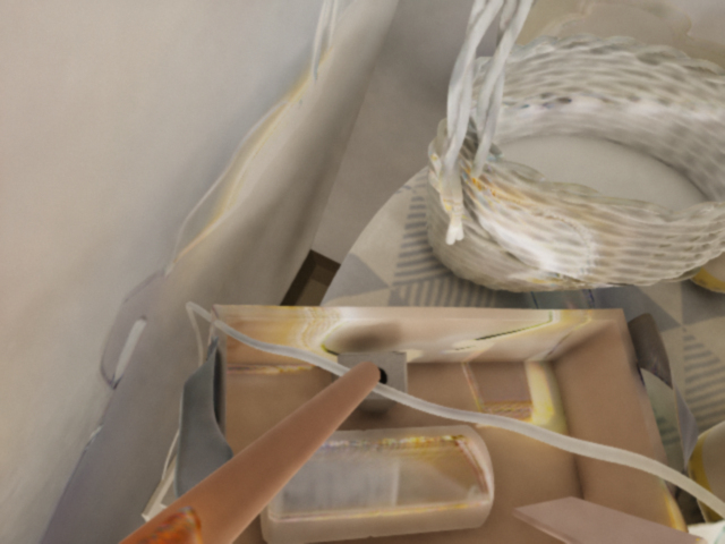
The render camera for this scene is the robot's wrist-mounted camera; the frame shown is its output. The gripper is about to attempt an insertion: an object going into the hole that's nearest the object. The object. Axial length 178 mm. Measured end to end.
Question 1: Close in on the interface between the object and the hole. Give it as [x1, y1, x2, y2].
[340, 300, 460, 420]
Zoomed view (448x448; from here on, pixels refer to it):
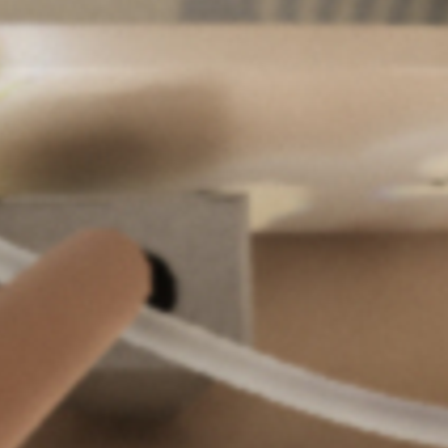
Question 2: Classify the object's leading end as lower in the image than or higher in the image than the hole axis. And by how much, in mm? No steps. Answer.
Higher, 8.8 mm
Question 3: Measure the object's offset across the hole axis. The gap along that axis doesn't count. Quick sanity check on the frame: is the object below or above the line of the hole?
Above
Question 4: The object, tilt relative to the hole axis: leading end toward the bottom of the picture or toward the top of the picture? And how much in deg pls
Up, 4°
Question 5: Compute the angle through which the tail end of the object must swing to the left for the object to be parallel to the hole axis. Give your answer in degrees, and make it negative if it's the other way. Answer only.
-3
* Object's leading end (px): [100, 278]
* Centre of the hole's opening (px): [134, 291]
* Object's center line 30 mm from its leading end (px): [31, 340]
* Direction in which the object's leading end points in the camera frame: [0.18, 0.00, 0.98]
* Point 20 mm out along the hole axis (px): [117, 306]
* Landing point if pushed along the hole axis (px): [179, 221]
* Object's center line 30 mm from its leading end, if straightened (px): [54, 311]
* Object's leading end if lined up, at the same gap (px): [38, 375]
